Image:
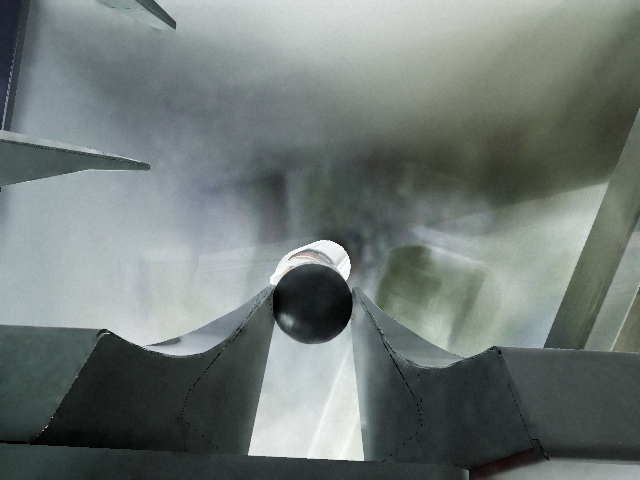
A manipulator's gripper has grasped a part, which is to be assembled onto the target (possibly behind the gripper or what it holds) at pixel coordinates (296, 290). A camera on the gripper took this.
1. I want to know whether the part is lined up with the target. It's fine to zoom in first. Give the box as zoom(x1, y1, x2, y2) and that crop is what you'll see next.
zoom(230, 210, 410, 390)
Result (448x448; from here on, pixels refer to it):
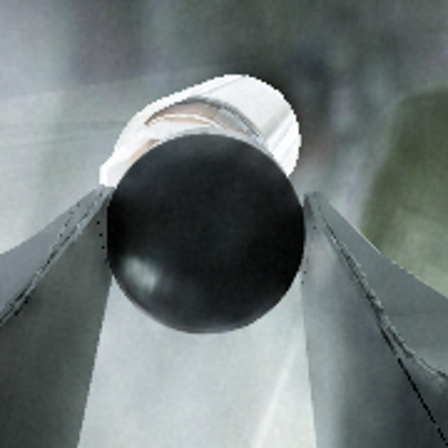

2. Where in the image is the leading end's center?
[207, 217]

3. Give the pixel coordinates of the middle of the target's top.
[165, 199]

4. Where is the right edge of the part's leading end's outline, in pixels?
[298, 219]

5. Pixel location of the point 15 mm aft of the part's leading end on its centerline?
[205, 231]

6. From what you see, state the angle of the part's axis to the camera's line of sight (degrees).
10°

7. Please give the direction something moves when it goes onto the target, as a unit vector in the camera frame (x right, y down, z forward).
[0.18, -0.07, 0.98]

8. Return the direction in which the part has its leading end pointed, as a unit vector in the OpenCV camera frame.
[0.01, 0.02, 1.00]

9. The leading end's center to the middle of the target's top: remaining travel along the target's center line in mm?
6 mm

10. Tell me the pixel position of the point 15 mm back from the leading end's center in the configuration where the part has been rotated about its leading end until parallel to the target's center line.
[191, 238]

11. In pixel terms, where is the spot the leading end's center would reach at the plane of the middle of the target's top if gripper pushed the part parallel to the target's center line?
[213, 210]

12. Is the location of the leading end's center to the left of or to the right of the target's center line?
Right

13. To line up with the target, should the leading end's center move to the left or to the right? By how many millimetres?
Left, 10 mm

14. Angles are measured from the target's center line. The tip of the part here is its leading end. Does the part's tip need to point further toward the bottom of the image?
No

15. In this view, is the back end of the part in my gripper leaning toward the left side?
No

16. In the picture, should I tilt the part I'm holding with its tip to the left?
No

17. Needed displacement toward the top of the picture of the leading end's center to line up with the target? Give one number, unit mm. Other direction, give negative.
2
